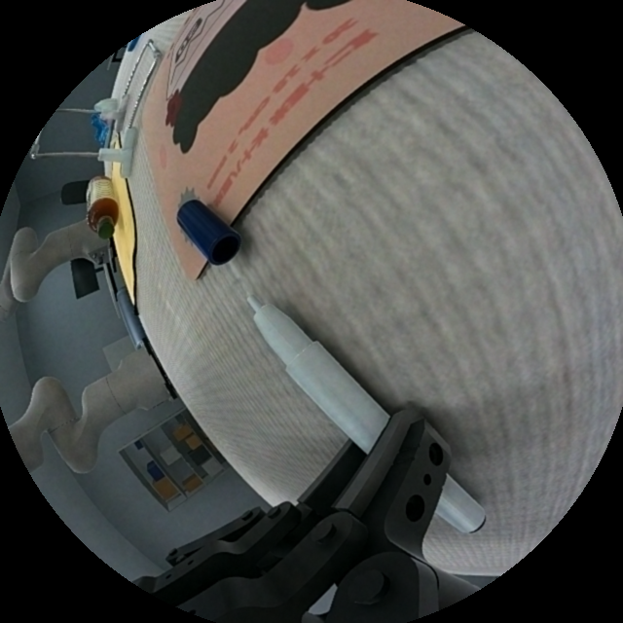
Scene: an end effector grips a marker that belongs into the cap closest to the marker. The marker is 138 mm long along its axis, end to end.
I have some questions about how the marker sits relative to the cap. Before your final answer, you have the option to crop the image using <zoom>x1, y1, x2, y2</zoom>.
<zoom>160, 180, 320, 340</zoom>
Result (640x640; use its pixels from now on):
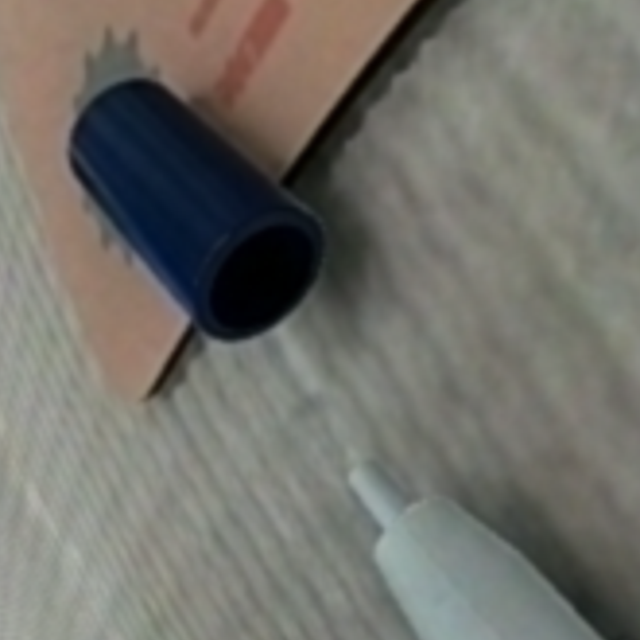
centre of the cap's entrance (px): (262, 278)
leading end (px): (362, 470)
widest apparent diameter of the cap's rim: 126 px
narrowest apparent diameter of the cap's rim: 77 px
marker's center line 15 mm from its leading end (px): (471, 598)
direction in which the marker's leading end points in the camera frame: [-0.67, -0.71, 0.21]
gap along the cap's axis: 19 mm
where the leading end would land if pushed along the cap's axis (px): (241, 340)
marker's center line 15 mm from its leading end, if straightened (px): (477, 590)

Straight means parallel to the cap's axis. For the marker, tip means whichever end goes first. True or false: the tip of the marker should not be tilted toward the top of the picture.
True

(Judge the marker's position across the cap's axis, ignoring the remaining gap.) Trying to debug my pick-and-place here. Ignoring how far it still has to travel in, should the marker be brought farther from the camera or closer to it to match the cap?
Closer

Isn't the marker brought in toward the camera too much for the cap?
No
